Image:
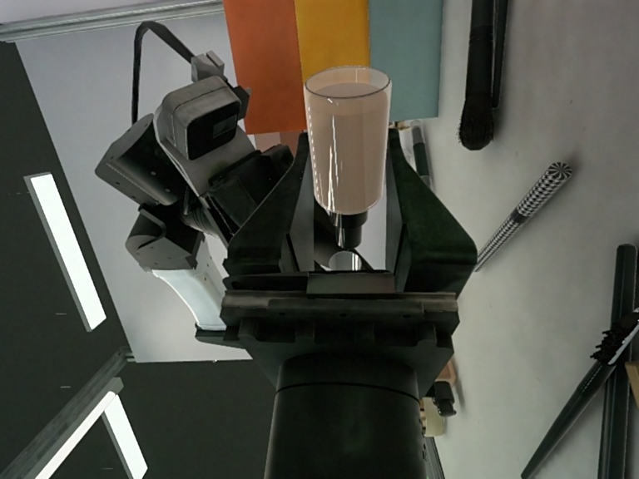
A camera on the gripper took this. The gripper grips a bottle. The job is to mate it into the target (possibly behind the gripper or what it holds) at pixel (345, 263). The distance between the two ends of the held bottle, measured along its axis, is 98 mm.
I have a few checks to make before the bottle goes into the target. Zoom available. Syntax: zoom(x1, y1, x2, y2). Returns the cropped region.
zoom(280, 140, 450, 310)
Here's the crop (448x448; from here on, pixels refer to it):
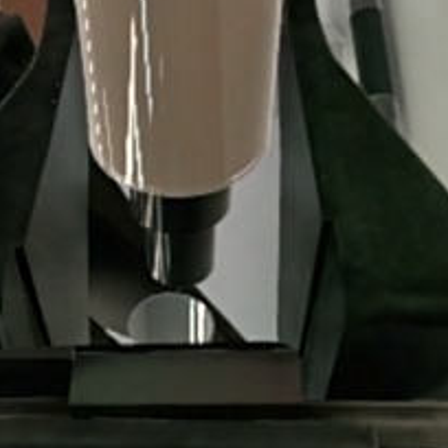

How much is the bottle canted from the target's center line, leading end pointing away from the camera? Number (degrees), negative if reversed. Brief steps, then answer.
Leading end at (181, 265)
50 mm back along its center line: (179, 92)
If it were straight, that would be at (181, 94)
The difference has a component of 2.9 px away from the camera
At about 2.96 px/mm, that's 2.9 / 2.96 = 1.0 mm
Its tail end leans asin(1.0 / 50) = 1° that way, so its leading end points toward the camera
Answer: -1

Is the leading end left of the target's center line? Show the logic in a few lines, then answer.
Leading end at (181, 265), target at (170, 324)
Gap along the axis ≈ 25.5 mm
Pushed straight in, it lands at (181, 332)
Its miss has a component of 10.3 px right
Scale that way ≈ 3.81 px/mm
Offset = 10.3 / 3.81 = 2.7 mm
Answer: no

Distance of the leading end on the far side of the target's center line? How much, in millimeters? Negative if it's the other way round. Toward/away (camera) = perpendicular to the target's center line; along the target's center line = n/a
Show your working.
Leading end at (181, 265), target at (170, 324)
Gap along the axis ≈ 25.5 mm
Pushed straight in, it lands at (181, 332)
Its miss has a component of 7.0 px toward the camera
Scale that way ≈ 2.95 px/mm
Offset = 7.0 / 2.95 = 2.4 mm
Answer: -2.4

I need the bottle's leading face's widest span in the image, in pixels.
67 px

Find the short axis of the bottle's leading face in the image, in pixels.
48 px

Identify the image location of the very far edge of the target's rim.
(170, 294)

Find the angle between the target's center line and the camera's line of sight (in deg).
39°

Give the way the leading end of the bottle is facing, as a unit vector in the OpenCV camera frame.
[0.07, 0.70, 0.71]

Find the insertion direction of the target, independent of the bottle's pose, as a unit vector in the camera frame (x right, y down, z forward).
[0.06, 0.69, 0.72]
